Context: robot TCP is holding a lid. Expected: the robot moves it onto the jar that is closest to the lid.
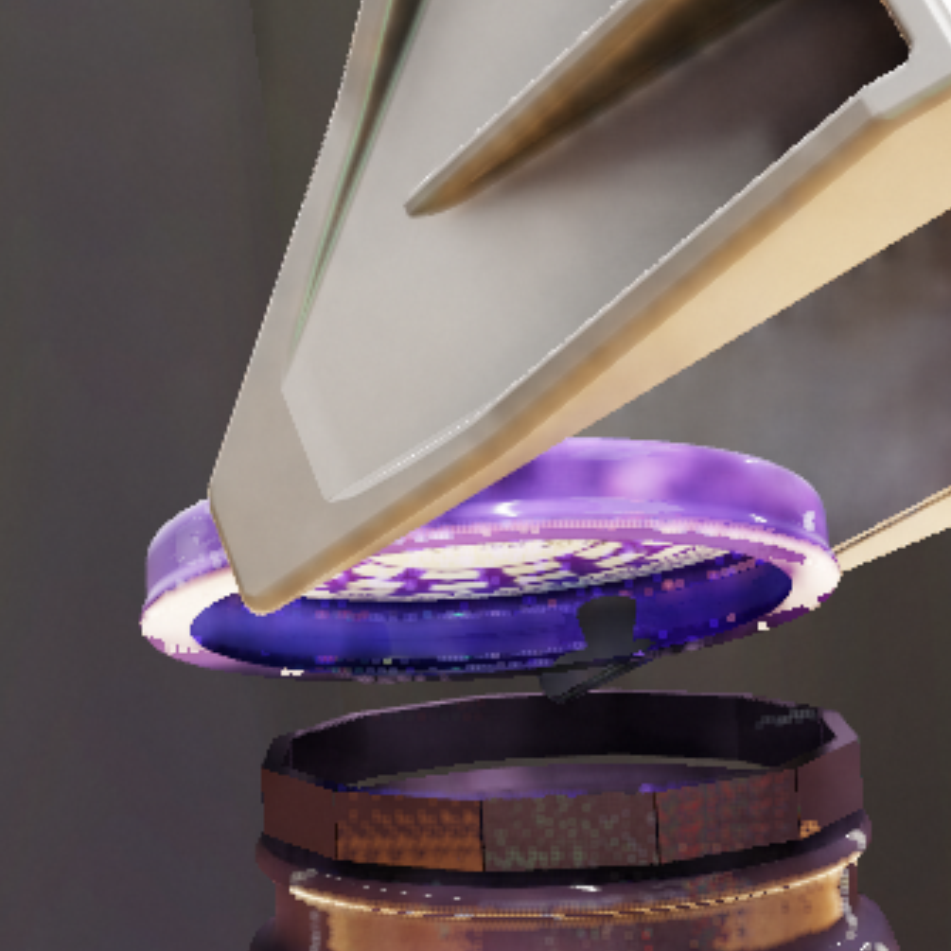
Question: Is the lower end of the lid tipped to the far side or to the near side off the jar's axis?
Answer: near side
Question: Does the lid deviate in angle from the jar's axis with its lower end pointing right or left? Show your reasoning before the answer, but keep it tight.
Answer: Lower end at (491,614)
10 mm back along its center line: (482,510)
If it were straight, that would be at (485,507)
The difference has a component of 2.9 px left
At about 10.27 px/mm, that's 2.9 / 10.27 = 0.3 mm
Its tail end leans asin(0.3 / 10) = 2° that way, so its lower end points right
Final answer: right
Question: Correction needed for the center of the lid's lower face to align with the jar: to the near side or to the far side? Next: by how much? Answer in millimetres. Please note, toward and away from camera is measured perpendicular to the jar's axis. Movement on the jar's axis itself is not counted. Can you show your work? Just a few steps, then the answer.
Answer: Lower end at (491,614), jar at (554,737)
Gap along the axis ≈ 14.1 mm
Pushed straight on, it lands at (499,766)
Its miss has a component of 27.0 px to the near side
Scale that way ≈ 1.83 px/mm
Offset = 27.0 / 1.83 = 14.8 mm
Final answer: far side, 14.8 mm
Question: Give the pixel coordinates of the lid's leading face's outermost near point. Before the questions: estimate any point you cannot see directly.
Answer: (478,531)
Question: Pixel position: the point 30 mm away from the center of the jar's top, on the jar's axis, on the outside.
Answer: (537,434)
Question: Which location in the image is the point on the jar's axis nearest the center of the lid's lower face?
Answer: (546,592)
